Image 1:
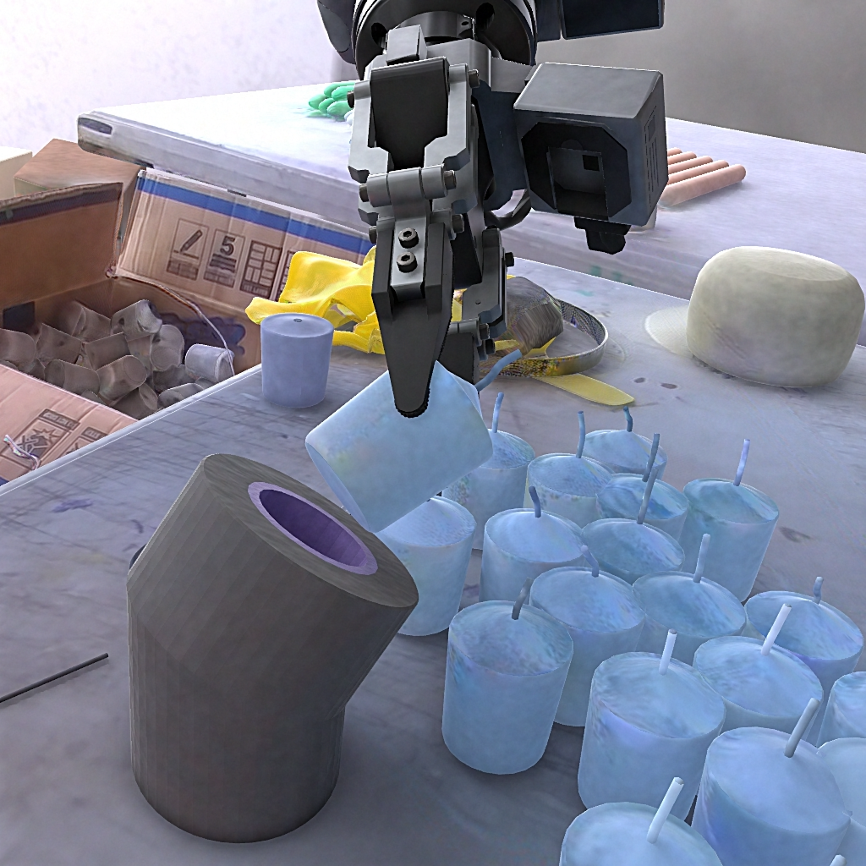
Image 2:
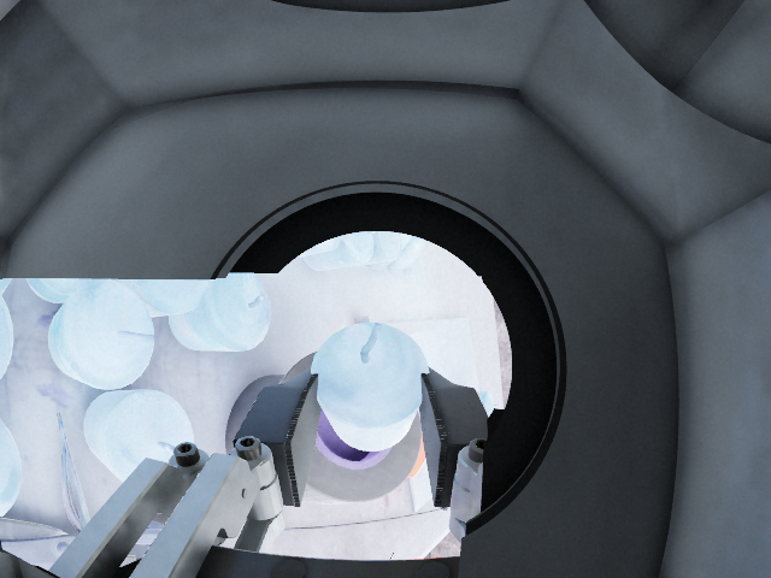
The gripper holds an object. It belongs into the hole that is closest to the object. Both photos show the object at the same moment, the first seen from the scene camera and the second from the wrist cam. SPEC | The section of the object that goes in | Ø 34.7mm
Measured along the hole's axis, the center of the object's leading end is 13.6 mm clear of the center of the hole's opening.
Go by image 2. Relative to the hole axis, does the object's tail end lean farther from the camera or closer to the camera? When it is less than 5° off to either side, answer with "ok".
closer

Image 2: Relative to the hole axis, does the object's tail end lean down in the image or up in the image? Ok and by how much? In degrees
18° up

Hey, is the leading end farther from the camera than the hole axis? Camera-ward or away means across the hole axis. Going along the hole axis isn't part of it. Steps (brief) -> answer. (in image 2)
Image 2: leading end at (371, 413), hole at (353, 421)
Image 1: leading end at (337, 487), hole at (313, 527)
Let g be the gap along the axis, d the offset away from image 2's camera, and s the offset downward in image 2
s ≈ 0.6 mm
In image 2 it looks 7.9 mm out along the axis: 0.48 g + 0.88 d = 7.9
In image 1 it looks 12.6 mm out along the axis: 0.96 g - 0.27 d + 0.02 s = 12.6
Solving: g = 13.6 mm, d = 1.6 mm
Answer: yes
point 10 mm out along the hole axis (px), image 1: (333, 498)
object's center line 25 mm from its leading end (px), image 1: (409, 435)
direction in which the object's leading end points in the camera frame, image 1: [-0.79, 0.57, -0.23]
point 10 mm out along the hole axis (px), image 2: (364, 416)
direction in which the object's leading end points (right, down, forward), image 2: [-0.02, 0.62, 0.78]
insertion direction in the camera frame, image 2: [-0.49, 0.51, 0.71]
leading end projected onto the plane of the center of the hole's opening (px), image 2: (357, 421)
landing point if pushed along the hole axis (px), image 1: (310, 526)

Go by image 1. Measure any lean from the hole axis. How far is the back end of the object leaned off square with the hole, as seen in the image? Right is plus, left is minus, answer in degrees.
20°

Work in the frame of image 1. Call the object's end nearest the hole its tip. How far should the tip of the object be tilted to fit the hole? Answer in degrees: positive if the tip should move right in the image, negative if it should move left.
+20°

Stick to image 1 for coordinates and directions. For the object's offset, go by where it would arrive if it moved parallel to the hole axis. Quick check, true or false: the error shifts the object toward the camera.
True

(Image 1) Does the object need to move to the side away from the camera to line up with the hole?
Yes

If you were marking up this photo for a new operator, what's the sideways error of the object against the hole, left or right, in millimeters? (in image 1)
Left, 0.8 mm
